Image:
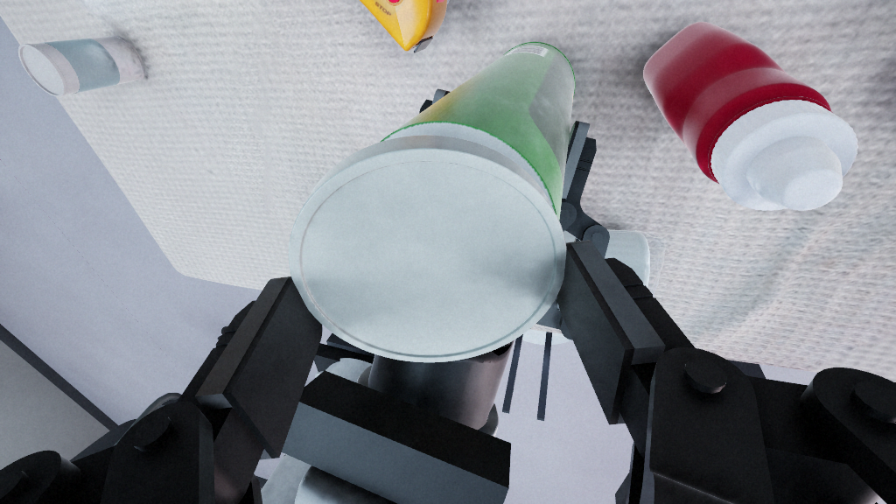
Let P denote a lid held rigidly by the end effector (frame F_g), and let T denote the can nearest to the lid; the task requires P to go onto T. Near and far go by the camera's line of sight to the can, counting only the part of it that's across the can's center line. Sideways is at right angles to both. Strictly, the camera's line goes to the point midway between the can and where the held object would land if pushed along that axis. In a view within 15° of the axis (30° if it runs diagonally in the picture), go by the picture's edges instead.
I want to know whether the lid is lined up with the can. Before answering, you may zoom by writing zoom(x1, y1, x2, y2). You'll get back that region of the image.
zoom(270, 0, 670, 400)
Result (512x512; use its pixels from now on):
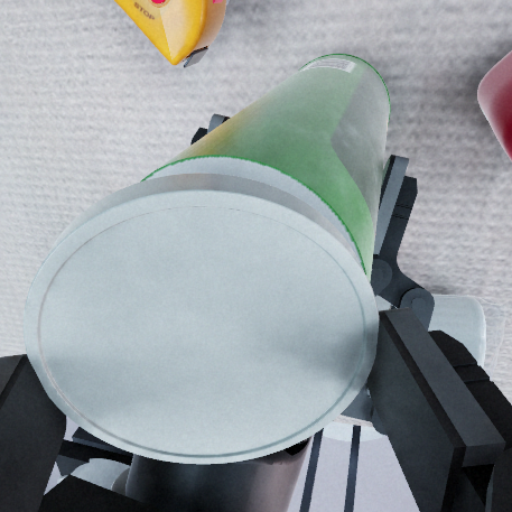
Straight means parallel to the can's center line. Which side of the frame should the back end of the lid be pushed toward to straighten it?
Left
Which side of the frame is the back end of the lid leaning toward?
Right
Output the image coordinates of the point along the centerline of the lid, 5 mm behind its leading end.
(204, 349)
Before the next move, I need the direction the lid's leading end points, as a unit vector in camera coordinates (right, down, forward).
[-0.03, -0.61, 0.80]
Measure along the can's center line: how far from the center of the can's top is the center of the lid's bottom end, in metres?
0.0189 m
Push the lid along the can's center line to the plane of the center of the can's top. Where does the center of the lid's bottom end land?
(230, 288)
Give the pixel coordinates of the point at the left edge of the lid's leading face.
(39, 276)
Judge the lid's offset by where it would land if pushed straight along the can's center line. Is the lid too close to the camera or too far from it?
Too close
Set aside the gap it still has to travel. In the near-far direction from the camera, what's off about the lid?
It's too near the camera.
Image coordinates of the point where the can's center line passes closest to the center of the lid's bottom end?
(202, 338)
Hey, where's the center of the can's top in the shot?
(228, 292)
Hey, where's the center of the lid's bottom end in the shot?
(204, 334)
